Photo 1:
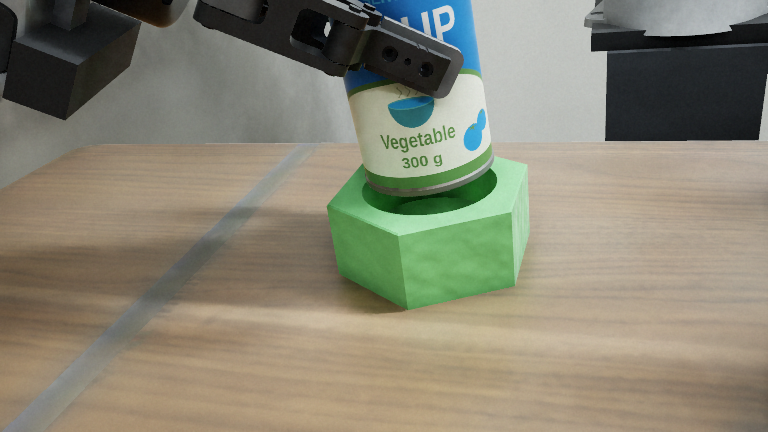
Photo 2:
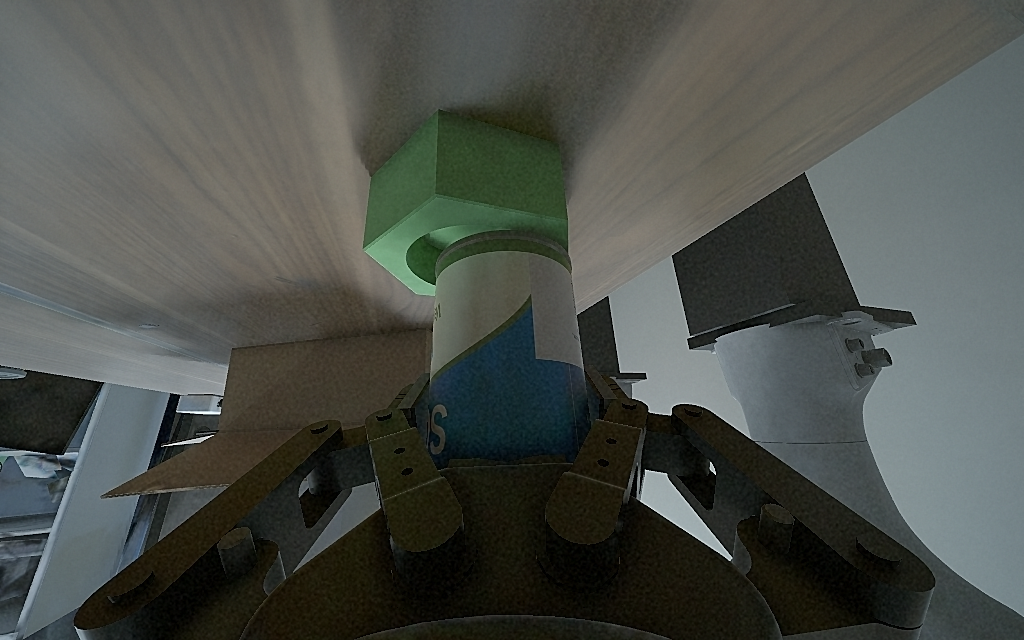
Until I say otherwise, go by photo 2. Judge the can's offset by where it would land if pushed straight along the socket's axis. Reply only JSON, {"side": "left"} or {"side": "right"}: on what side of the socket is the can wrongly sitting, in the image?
{"side": "right"}
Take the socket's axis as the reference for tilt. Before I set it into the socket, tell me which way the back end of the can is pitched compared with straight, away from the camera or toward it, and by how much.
Toward the camera by 4.4°
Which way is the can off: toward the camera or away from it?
Away from the camera, 1 mm.
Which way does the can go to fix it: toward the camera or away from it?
Toward the camera, 1 mm.
